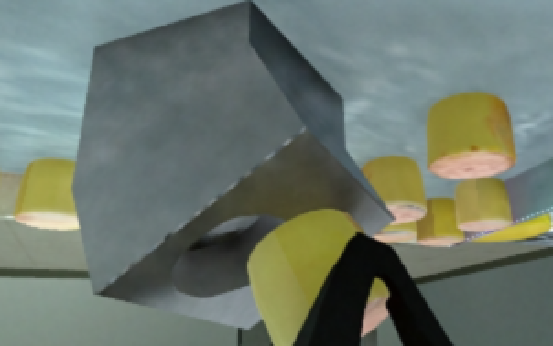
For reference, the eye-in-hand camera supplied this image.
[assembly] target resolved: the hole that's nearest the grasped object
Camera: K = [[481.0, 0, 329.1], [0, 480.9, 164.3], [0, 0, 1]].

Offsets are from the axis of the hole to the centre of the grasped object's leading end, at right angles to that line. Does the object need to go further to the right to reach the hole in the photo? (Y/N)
N
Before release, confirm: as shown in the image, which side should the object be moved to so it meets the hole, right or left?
Left
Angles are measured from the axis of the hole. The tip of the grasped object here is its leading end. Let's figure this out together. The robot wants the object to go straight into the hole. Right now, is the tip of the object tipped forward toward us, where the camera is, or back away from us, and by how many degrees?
Forward toward us, 7 degrees.
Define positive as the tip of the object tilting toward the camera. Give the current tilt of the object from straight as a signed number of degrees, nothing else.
7
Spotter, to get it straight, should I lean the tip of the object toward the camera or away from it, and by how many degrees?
Away from the camera, 7°
